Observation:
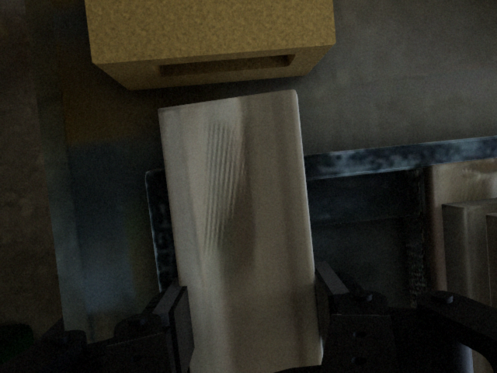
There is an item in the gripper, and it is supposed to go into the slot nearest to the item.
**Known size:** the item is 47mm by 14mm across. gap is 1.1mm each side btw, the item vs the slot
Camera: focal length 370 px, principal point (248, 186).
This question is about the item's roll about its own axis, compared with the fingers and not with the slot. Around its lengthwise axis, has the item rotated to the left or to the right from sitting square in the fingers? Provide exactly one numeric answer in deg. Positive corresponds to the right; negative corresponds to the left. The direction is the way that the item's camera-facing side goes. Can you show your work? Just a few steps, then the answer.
Across its leading end, its midline runs from (164, 111) to (296, 91)
Square in the fingers, that would run from (160, 109) to (296, 94)
So it's rolled about 11° to the left
Final answer: -11

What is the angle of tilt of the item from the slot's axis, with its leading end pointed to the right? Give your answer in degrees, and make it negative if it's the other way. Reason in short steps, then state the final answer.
Leading end at (227, 101)
50 mm back along its center line: (243, 244)
If it were straight, that would be at (242, 244)
The difference has a component of 1.6 px to the right
At about 2.84 px/mm, that's 1.6 / 2.84 = 0.6 mm
Its back end leans asin(0.6 / 50) = 1° that way, so its leading end points to the left
Final answer: -1

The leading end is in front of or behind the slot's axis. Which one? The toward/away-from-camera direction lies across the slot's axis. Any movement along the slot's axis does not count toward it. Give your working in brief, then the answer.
Leading end at (227, 101), slot at (224, 66)
Gap along the axis ≈ 13.6 mm
Pushed straight in, it lands at (223, 61)
Its miss has a component of 4.7 px toward the viewer
Scale that way ≈ 0.77 px/mm
Offset = 4.7 / 0.77 = 6.1 mm
Final answer: in front

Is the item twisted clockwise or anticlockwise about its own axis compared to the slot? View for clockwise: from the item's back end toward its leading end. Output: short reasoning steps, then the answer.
Across its leading end, its midline runs from (164, 111) to (296, 91)
Matched to the slot, that would run from (159, 108) to (295, 95)
So it's rolled about 14° anticlockwise
Final answer: anticlockwise

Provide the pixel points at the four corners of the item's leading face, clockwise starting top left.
(155, 108), (295, 88), (297, 95), (171, 113)

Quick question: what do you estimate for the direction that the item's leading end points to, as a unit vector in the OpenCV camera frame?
[-0.11, -0.99, -0.06]

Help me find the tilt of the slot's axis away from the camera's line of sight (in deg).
76°

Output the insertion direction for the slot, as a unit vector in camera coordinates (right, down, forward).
[-0.10, -0.99, -0.07]

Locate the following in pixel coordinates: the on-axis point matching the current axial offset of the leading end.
(228, 104)
